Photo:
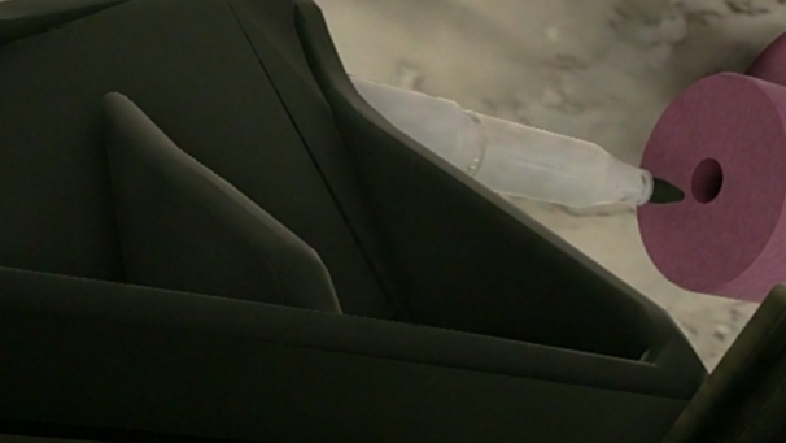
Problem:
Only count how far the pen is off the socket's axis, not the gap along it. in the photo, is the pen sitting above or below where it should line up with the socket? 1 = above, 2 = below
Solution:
2
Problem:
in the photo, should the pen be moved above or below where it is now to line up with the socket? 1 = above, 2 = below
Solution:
1
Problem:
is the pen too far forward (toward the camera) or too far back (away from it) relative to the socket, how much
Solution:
too far forward, 3.2 mm
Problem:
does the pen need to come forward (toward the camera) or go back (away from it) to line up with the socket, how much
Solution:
back, 3.2 mm
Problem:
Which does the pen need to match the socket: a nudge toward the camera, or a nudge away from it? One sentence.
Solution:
It needs a nudge away from the camera.
